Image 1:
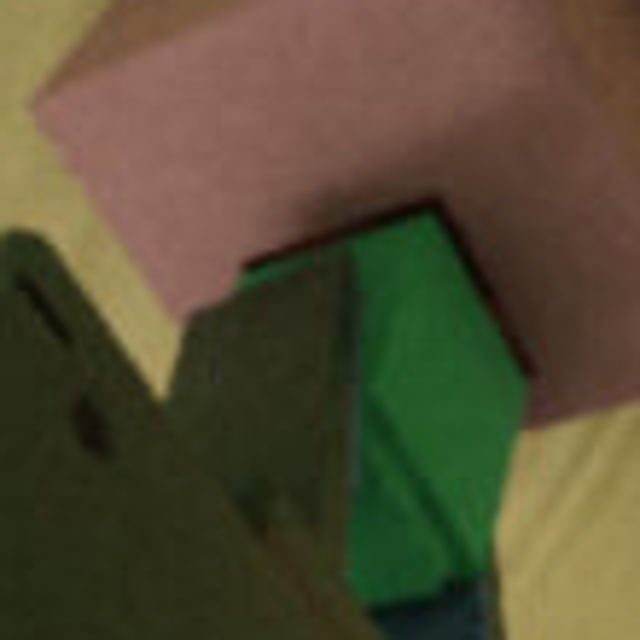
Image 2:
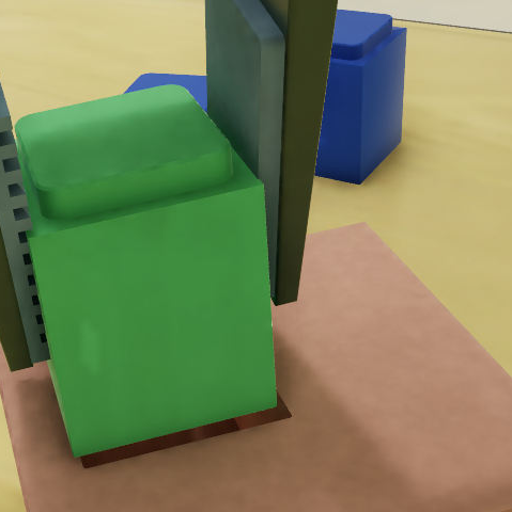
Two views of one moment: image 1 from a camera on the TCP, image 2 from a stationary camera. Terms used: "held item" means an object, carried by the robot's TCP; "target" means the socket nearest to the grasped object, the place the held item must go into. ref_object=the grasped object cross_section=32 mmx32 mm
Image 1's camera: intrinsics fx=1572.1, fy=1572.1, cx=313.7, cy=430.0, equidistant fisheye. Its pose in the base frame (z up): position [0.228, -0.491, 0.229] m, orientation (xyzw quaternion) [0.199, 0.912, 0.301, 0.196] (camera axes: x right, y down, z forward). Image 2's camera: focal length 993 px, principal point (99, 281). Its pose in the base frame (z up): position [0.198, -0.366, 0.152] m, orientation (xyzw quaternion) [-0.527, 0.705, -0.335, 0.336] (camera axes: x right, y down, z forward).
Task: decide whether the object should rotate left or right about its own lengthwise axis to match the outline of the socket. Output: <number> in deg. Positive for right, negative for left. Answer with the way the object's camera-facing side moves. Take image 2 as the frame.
1
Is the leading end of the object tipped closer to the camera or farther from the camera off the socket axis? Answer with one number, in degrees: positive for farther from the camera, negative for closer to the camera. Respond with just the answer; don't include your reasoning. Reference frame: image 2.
-1
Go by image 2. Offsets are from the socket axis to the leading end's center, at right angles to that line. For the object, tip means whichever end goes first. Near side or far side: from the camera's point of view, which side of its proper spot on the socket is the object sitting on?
Far side
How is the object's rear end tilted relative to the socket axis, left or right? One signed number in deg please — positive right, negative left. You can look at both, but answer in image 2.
-1
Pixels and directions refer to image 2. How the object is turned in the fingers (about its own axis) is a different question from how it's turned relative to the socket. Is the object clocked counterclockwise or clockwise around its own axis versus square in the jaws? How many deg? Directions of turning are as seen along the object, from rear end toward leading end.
0 deg
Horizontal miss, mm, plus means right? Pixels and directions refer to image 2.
-1.4 mm
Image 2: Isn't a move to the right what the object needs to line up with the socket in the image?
Yes
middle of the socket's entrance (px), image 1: (388, 318)
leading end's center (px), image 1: (384, 330)
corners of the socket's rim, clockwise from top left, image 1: (238, 263), (437, 192), (538, 375), (345, 430)
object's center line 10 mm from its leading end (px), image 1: (369, 373)
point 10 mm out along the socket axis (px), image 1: (374, 359)
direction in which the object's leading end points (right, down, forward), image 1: [0.25, -0.64, 0.72]
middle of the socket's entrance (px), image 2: (160, 377)
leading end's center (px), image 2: (150, 371)
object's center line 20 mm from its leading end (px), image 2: (136, 269)
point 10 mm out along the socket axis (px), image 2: (154, 329)
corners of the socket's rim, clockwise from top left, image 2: (45, 343), (223, 302), (292, 417), (83, 469)
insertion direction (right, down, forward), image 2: [0.12, 0.83, 0.55]
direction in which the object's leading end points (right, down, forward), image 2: [0.14, 0.83, 0.54]
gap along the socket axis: 0.08 cm
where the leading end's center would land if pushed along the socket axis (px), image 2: (151, 375)
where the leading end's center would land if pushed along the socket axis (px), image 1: (385, 327)
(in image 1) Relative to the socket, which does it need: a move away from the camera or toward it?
toward
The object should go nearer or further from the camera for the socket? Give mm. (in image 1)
Nearer, 1.7 mm.
